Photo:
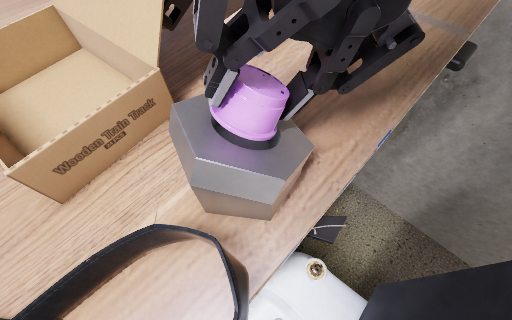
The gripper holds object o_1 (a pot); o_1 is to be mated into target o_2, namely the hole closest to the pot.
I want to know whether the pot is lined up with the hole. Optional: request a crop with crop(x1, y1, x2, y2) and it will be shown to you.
crop(160, 40, 300, 180)
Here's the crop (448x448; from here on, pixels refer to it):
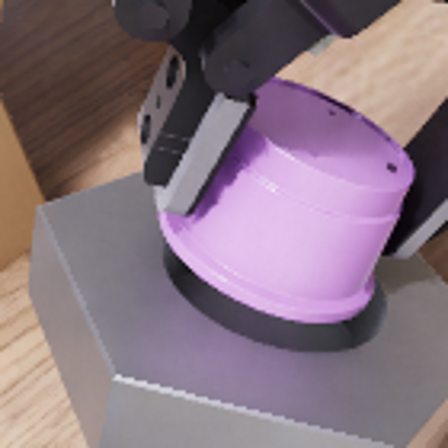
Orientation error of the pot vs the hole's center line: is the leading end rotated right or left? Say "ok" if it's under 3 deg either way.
left
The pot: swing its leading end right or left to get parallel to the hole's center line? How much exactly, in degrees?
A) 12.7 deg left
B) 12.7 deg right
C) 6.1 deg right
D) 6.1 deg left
C
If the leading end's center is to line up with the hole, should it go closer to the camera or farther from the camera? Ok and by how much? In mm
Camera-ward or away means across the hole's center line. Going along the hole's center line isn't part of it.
closer, 3 mm
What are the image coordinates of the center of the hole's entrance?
(278, 275)
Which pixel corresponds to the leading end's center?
(268, 247)
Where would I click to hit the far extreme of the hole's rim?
(295, 222)
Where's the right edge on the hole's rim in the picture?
(387, 313)
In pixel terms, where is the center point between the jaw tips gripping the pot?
(289, 200)
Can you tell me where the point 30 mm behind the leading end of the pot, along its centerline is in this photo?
(317, 144)
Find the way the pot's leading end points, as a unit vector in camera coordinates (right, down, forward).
[-0.41, 0.70, 0.59]
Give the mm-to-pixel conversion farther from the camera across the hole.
2.1
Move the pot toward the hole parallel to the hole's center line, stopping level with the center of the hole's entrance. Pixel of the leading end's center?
(263, 263)
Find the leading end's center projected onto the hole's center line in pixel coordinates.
(284, 259)
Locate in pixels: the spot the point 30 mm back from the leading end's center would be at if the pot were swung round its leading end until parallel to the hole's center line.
(304, 140)
